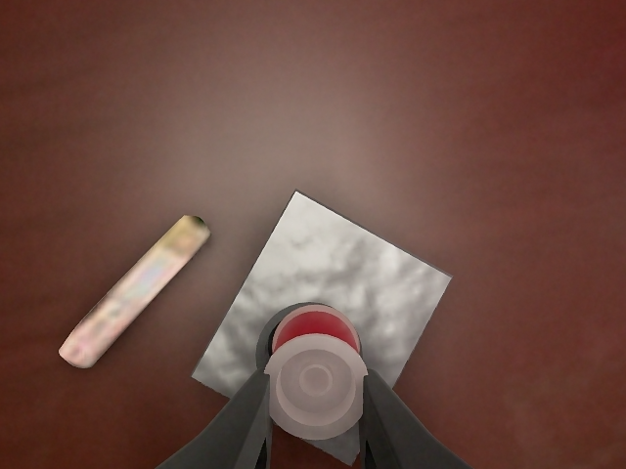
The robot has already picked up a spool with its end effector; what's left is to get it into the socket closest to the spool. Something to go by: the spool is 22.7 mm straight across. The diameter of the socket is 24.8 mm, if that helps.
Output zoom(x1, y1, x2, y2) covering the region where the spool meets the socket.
zoom(180, 279, 370, 469)
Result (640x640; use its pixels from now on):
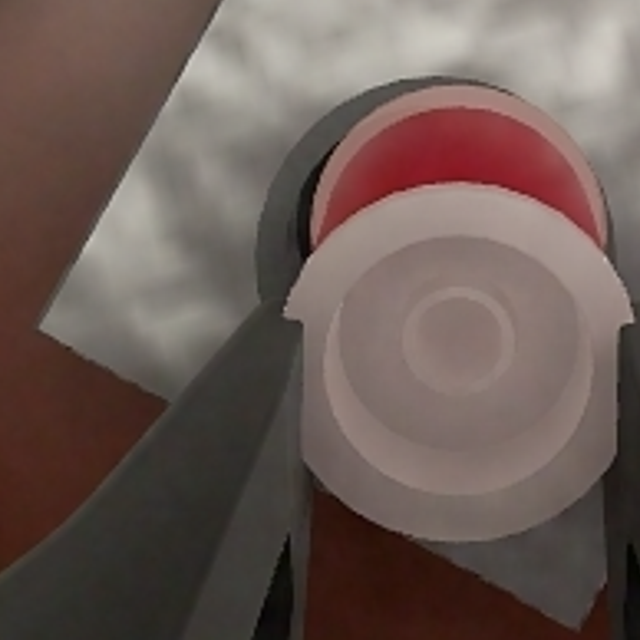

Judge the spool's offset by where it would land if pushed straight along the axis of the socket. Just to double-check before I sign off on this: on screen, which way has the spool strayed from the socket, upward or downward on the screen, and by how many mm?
Upward, 3.9 mm

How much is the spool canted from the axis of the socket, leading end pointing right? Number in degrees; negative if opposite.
2

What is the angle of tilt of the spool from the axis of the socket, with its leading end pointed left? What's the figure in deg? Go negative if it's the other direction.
-2

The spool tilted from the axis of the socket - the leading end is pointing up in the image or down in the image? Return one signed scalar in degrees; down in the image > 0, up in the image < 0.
-8
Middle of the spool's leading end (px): (458, 226)
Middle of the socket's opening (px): (436, 257)
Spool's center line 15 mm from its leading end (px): (458, 295)
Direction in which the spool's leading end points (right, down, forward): [0.01, -0.10, 1.00]
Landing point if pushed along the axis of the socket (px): (455, 209)
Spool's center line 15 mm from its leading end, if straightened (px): (465, 263)
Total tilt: 9 degrees
